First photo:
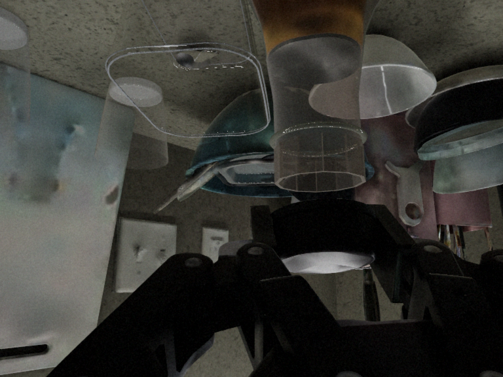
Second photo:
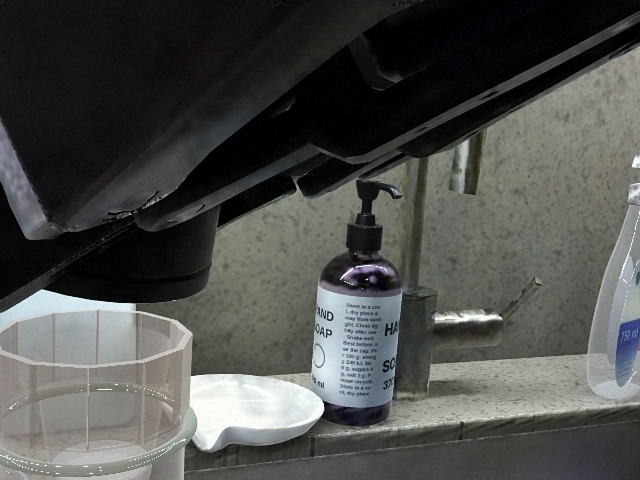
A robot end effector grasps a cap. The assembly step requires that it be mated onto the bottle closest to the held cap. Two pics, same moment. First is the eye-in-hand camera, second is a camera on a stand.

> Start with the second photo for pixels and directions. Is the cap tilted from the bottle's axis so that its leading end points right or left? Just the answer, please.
left

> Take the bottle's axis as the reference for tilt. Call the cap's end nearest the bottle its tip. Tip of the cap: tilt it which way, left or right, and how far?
9° to the right

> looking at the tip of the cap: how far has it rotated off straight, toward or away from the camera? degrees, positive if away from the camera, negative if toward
+8°

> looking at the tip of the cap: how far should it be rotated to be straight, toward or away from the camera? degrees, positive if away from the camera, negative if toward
-8°
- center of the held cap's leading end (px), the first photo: (319, 218)
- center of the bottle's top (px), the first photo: (319, 182)
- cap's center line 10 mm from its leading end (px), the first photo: (322, 243)
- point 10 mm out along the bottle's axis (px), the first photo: (320, 207)
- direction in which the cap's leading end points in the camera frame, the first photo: [-0.02, -0.91, 0.41]
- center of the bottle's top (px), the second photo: (94, 334)
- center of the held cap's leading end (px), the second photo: (96, 258)
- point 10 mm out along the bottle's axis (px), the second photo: (95, 281)
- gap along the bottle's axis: 14 mm
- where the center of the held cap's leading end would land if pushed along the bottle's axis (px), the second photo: (95, 333)
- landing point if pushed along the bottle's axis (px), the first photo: (318, 182)
